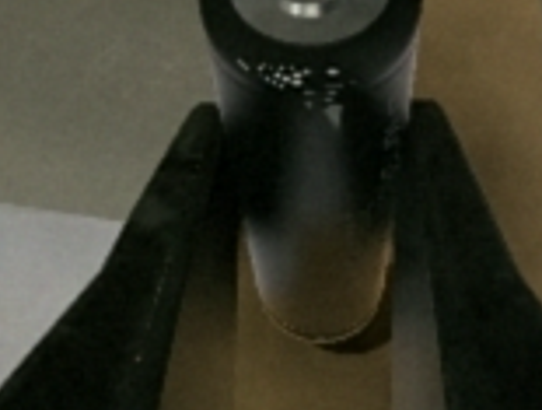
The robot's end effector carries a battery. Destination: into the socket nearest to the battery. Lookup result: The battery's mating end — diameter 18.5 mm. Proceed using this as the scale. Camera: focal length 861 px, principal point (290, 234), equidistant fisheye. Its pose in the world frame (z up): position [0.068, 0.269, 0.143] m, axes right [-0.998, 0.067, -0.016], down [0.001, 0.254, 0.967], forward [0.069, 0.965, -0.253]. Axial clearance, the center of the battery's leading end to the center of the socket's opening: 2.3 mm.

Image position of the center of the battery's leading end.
(320, 284)

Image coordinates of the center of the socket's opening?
(349, 287)

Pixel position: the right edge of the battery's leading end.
(382, 283)

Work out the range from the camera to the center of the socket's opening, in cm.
12.9 cm

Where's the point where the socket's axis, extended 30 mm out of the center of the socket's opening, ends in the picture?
(350, 237)

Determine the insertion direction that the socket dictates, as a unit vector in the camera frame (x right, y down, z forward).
[0.07, 0.25, 0.96]

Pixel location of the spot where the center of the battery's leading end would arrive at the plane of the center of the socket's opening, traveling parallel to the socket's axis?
(321, 287)

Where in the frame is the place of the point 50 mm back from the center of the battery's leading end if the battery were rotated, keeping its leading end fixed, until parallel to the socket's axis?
(302, 175)

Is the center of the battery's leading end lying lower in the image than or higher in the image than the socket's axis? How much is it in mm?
higher, 0.1 mm

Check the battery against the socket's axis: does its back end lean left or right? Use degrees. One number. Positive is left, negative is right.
-1

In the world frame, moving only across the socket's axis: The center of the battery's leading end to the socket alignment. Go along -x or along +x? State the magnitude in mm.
-x, 4.3 mm

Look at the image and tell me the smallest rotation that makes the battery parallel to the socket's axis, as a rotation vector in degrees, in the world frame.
[-9, 0, 1]

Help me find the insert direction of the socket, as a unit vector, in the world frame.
[0.00, 1.00, 0.00]

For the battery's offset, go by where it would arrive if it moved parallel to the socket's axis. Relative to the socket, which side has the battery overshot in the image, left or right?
Left

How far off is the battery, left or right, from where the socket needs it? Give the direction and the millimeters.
4.3 mm left

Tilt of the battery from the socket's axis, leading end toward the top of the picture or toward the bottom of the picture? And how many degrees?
down, 9°

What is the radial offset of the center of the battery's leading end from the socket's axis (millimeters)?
4.3 mm
